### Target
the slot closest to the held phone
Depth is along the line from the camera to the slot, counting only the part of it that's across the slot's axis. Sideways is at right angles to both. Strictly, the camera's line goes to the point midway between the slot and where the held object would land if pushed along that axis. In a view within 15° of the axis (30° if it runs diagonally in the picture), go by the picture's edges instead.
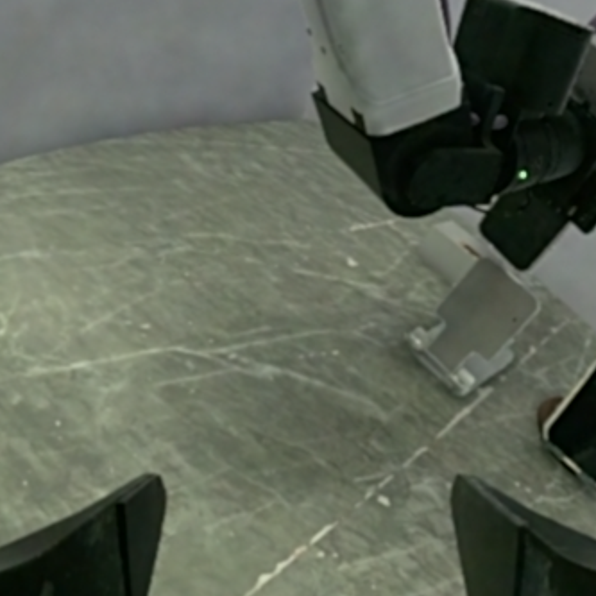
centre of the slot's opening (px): (491, 267)
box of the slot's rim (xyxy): [461, 244, 521, 293]
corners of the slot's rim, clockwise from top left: (461, 245), (466, 244), (521, 290), (517, 293)
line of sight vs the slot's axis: 67°
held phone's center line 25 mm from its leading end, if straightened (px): (510, 235)
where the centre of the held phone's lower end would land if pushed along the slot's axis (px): (490, 265)

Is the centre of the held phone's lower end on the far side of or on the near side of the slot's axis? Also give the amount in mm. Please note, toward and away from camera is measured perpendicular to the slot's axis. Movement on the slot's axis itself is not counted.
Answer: Can't tell exactly from this view: somewhere between 8 mm to the near side and 12 mm to the far side. A closer look or another angle would help.

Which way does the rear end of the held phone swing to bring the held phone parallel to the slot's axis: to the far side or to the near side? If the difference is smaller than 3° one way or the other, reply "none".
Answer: none
